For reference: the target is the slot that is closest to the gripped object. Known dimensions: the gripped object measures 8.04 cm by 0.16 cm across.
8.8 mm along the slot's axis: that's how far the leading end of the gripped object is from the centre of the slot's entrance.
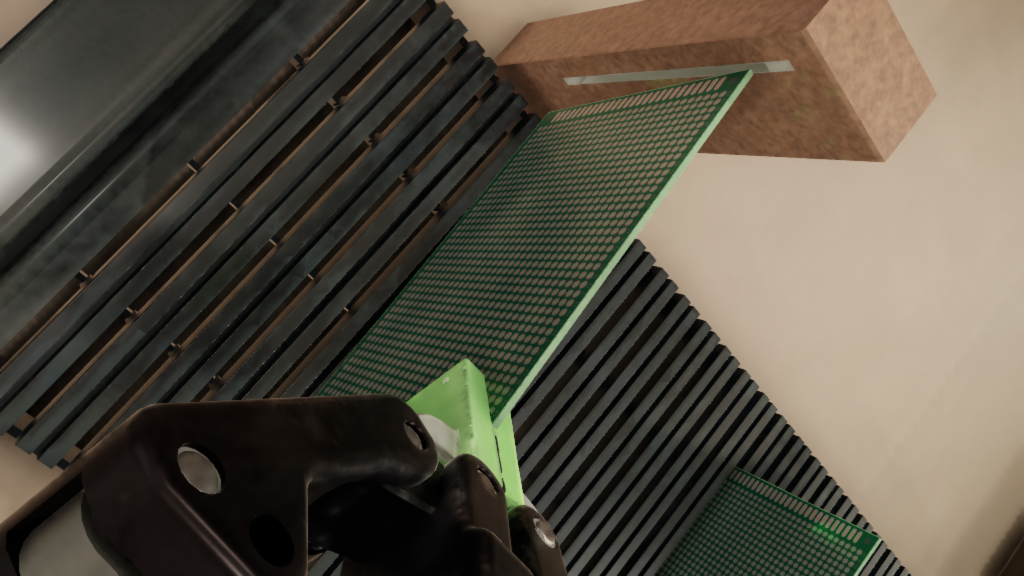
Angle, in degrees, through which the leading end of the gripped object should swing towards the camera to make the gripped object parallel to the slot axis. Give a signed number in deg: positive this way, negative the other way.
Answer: 8
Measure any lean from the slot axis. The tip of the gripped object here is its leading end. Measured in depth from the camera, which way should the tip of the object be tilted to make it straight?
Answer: Toward the camera
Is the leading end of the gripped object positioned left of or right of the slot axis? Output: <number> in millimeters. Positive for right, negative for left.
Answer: -1
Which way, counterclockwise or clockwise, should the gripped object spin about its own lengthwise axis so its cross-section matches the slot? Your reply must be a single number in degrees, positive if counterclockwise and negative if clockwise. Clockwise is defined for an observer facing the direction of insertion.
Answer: -1
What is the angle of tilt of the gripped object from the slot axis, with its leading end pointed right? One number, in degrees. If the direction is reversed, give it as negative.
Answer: -3
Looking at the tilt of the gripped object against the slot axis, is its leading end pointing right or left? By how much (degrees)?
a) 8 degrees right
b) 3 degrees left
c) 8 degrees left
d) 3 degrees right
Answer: b
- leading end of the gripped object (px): (636, 95)
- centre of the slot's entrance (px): (658, 74)
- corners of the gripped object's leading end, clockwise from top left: (548, 112), (751, 68), (754, 73), (551, 115)
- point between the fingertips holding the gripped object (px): (446, 405)
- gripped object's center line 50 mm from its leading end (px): (531, 231)
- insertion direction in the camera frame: [0.64, -0.74, 0.20]
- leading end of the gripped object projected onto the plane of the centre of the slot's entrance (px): (656, 72)
